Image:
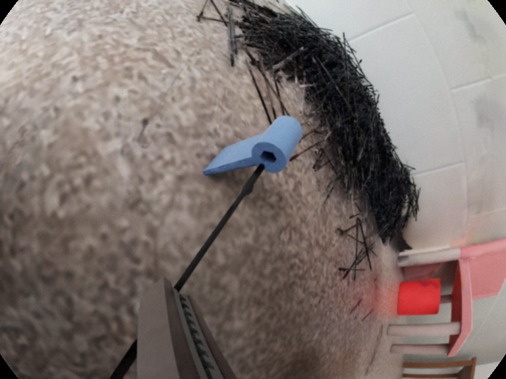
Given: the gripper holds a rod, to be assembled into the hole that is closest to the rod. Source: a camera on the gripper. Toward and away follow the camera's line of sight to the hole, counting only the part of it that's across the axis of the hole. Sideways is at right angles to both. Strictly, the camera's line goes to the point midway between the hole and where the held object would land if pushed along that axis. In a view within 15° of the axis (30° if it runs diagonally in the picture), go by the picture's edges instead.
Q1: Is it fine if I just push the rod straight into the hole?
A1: Not yet. Swing the rod's rear end 4° away from the camera, pivoting on its leading end. Move the rod 4.5 mm toward the camera. Then push it straight in.

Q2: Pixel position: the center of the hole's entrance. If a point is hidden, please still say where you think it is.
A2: (268, 158)

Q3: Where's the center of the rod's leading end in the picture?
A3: (262, 165)

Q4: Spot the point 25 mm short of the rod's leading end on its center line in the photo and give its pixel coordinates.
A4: (241, 195)

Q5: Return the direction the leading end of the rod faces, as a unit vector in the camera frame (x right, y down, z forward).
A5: [0.42, -0.63, 0.65]

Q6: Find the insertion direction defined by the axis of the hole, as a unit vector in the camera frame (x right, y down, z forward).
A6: [0.43, -0.67, 0.60]

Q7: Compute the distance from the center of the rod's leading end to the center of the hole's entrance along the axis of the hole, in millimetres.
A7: 2.5 mm

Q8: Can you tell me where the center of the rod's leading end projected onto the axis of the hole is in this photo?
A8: (266, 160)
